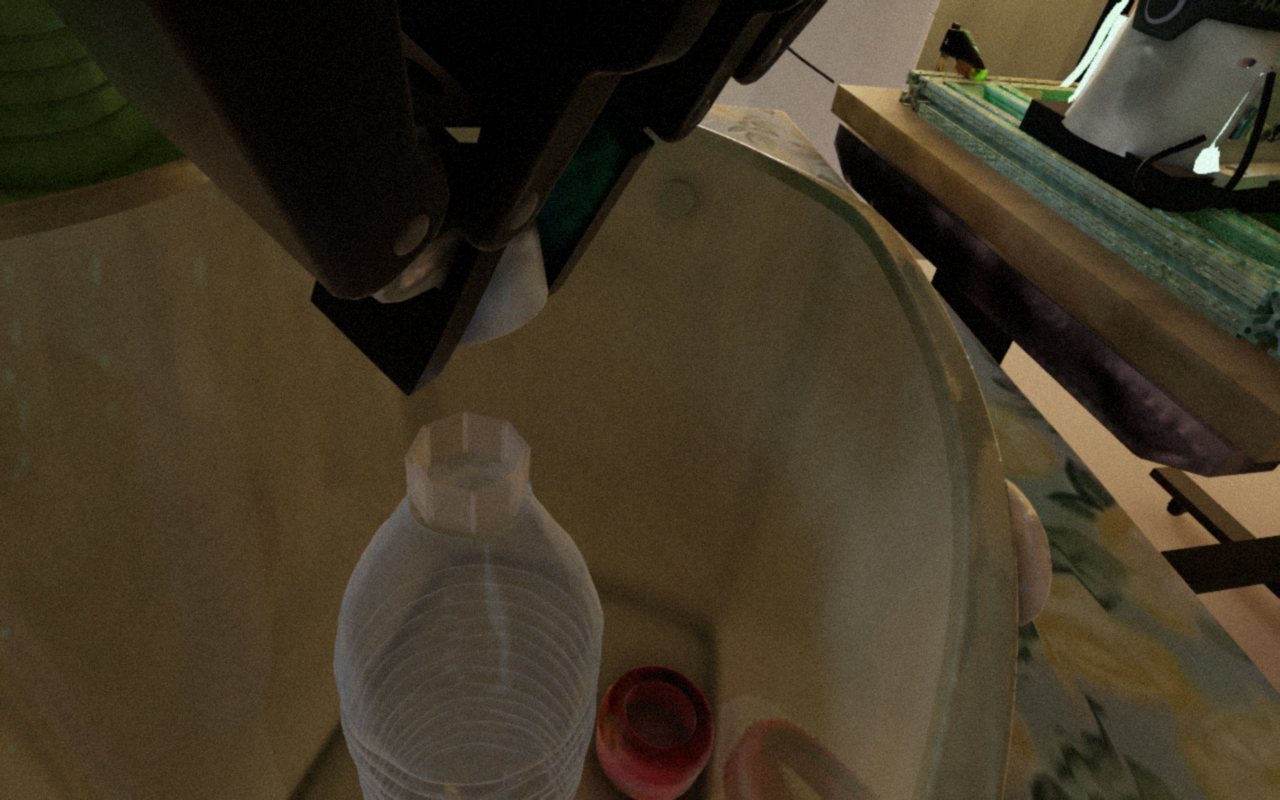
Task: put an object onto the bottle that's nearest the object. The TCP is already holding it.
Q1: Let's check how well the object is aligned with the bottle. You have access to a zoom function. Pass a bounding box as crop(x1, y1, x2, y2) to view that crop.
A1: crop(250, 160, 690, 600)
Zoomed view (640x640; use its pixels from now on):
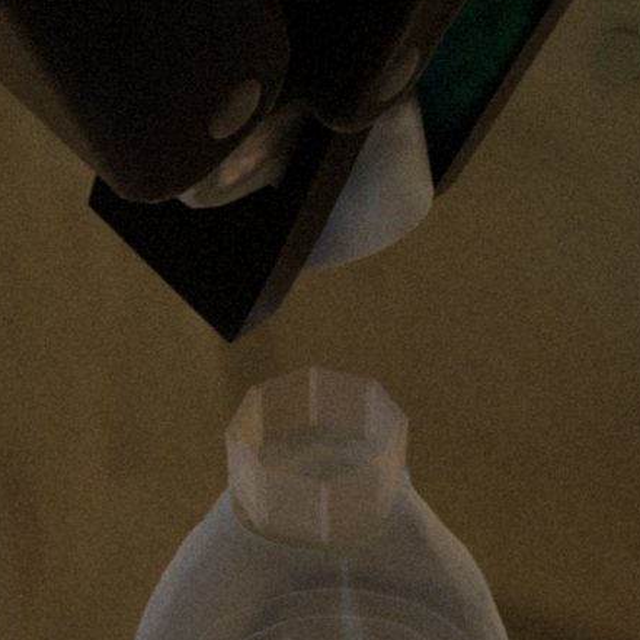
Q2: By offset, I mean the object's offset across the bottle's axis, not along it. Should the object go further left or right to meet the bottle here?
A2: right
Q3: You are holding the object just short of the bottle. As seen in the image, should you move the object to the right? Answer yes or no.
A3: Yes
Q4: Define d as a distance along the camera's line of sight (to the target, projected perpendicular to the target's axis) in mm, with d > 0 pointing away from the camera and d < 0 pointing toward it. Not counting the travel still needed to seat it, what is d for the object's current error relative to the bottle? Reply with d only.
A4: 3
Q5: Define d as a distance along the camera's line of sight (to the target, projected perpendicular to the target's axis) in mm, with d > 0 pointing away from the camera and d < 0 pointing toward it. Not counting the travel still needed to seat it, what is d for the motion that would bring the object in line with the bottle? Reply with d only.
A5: -3
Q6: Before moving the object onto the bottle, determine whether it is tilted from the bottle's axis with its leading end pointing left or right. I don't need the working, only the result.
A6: Right
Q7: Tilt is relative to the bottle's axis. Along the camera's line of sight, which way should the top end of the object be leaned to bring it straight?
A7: Toward the camera
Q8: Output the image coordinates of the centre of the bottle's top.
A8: [318, 424]
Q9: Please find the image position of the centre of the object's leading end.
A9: [311, 215]
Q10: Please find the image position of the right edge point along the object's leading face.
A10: [434, 197]
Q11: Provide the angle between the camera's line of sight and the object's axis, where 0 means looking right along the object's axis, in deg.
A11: 64
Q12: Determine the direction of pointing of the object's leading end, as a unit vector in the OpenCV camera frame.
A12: [0.06, 0.82, 0.57]
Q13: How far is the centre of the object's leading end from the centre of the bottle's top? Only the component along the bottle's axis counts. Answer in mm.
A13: 30 mm
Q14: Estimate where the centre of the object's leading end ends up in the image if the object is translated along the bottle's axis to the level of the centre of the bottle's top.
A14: [312, 408]
